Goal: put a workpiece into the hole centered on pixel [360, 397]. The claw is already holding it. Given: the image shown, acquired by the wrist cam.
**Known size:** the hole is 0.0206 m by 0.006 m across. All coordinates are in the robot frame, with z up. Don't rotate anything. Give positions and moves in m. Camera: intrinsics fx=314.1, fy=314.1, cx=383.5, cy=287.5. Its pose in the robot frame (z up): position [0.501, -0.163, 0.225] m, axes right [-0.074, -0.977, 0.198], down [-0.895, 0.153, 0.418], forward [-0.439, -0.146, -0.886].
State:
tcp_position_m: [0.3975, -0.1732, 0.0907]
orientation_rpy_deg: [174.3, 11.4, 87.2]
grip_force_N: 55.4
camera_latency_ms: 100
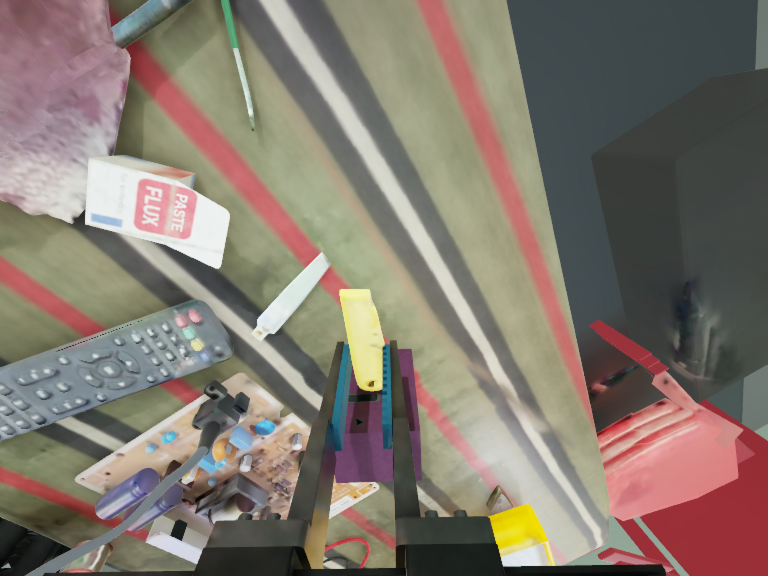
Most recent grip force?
55.4 N
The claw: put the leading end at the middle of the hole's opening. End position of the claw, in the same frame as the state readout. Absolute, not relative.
[0.3910, -0.1646, 0.0895]
